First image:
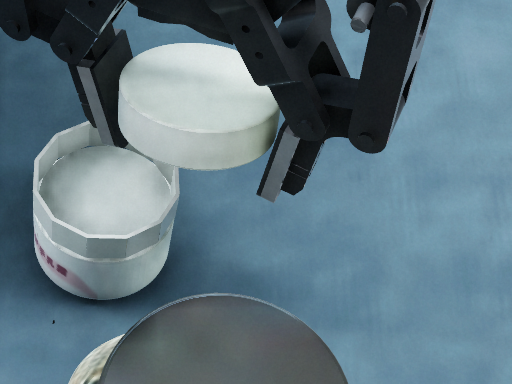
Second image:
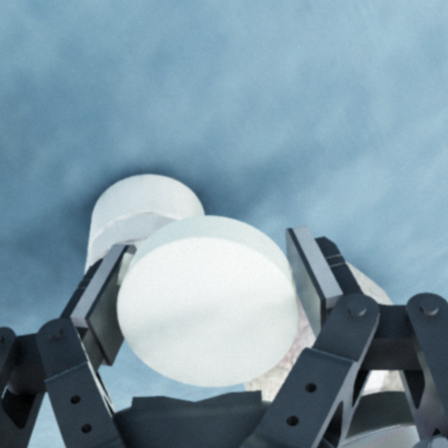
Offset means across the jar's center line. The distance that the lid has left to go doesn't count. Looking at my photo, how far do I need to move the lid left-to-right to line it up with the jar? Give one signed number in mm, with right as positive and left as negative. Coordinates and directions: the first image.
-28.4 mm

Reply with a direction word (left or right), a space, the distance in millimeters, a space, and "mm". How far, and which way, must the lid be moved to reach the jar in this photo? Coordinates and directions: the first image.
left 28.4 mm

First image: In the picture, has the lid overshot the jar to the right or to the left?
It has overshot to the right.

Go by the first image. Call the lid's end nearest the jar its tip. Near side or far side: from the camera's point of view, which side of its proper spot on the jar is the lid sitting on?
Far side

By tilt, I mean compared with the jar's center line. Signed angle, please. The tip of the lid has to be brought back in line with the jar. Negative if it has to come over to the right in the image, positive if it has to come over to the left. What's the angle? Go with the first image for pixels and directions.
3°

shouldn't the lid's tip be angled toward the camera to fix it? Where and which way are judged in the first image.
no

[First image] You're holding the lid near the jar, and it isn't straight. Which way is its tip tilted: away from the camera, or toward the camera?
toward
